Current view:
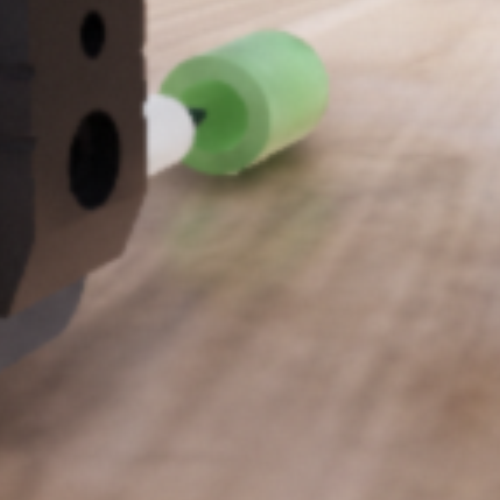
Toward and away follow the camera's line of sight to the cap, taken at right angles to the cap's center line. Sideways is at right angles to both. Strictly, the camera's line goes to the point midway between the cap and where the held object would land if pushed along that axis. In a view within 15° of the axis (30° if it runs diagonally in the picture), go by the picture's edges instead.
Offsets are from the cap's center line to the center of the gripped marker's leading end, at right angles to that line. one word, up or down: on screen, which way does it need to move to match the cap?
down

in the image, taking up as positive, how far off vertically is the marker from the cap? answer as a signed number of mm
+0.8 mm

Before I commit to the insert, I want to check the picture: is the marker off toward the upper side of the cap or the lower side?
It's off toward the upper side in the picture.

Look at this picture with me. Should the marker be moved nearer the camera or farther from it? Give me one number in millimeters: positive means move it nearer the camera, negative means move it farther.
-2.7 mm

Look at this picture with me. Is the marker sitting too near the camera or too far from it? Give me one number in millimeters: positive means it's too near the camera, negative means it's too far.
+2.7 mm
